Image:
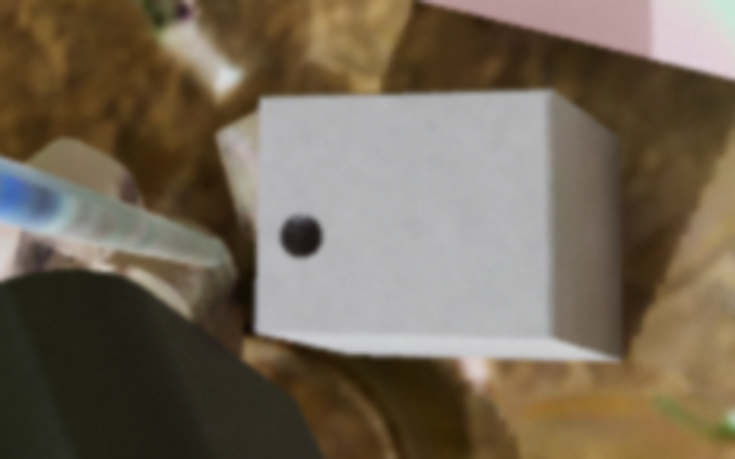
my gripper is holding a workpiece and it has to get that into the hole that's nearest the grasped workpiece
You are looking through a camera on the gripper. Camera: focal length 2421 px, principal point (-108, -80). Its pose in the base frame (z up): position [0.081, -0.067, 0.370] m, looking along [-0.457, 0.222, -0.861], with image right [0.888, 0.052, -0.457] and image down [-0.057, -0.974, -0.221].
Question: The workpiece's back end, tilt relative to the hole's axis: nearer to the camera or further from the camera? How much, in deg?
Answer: nearer, 1 degree

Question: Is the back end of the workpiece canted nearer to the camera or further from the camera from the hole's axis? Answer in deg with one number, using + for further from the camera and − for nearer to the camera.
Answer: -1

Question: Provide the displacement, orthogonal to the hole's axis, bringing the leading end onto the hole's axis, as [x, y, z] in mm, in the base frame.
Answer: [0.5, 5.9, 0.0]

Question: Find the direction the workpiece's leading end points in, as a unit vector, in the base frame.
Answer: [-0.02, 0.01, -1.00]

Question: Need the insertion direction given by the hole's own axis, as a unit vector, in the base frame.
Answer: [0.00, 0.00, -1.00]

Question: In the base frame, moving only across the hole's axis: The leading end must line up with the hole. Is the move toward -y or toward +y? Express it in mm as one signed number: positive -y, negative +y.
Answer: -5.9

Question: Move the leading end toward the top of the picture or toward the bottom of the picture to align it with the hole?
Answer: up
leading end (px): (212, 253)
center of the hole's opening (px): (301, 235)
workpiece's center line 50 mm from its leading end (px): (60, 211)
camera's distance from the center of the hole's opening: 34.3 cm
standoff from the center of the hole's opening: 34.1 mm
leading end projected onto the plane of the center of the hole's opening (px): (297, 278)
